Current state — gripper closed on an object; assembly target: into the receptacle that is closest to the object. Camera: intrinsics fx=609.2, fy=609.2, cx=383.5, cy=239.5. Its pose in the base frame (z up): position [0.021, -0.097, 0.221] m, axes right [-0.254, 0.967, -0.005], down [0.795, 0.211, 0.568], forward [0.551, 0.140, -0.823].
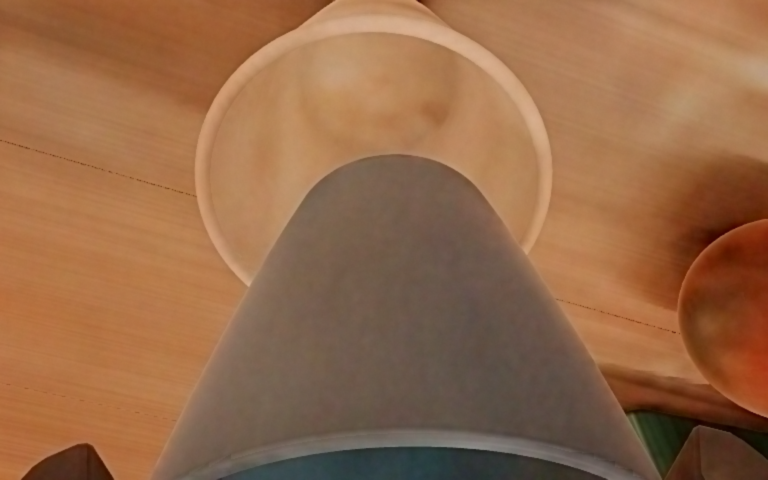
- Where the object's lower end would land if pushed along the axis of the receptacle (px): [393, 222]
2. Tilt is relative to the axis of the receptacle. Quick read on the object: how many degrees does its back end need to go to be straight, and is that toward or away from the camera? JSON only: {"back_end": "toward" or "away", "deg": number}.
{"back_end": "toward", "deg": 6}
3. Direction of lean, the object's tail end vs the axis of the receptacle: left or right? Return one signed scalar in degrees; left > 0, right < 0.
-1
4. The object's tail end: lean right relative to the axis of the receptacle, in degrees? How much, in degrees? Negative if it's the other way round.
+1
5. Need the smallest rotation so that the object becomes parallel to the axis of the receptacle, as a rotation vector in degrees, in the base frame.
[2, -5, 0]
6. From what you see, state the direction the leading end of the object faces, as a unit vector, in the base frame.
[-0.09, -0.04, -1.00]
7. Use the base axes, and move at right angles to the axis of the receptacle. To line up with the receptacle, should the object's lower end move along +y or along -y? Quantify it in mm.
-y, 6.5 mm
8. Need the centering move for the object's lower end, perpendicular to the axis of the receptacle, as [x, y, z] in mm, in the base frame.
[-4.6, -6.5, 0.0]
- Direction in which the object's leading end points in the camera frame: [-0.01, -0.65, 0.76]
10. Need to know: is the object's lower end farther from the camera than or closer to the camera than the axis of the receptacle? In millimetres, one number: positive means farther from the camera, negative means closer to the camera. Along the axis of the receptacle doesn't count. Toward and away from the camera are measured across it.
+6.1
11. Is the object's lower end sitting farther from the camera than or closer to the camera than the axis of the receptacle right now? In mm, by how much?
Farther, 6.1 mm
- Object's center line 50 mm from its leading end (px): [398, 402]
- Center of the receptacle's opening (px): [373, 202]
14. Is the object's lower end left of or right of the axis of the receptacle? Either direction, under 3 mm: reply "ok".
Right
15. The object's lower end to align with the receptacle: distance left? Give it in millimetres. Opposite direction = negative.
+5.2
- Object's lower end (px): [393, 232]
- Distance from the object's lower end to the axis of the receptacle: 8.0 mm
